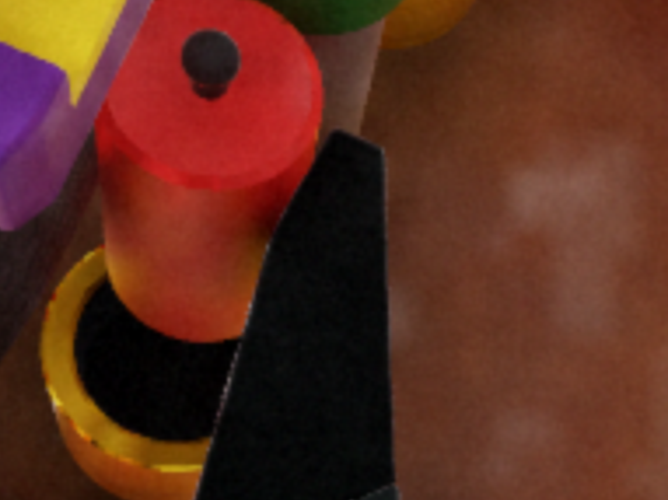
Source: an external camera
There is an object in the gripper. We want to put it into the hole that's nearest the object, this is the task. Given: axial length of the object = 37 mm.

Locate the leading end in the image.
(201, 260)
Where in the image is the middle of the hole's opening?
(175, 347)
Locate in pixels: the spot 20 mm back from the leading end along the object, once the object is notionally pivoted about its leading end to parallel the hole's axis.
(202, 172)
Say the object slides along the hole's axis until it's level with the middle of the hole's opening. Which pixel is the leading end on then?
(201, 271)
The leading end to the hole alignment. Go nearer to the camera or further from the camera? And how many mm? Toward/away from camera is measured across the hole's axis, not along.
Nearer, 6.3 mm
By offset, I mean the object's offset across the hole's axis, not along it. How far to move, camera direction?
6.3 mm toward the camera.
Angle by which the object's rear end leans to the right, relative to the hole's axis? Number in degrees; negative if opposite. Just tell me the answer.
1
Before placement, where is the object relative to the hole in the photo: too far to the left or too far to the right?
It's too far to the right.
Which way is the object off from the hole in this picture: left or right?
right
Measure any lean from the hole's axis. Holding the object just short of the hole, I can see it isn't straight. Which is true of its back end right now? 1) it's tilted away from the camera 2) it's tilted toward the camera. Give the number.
1
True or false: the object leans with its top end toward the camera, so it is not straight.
False
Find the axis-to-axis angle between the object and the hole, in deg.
3 degrees
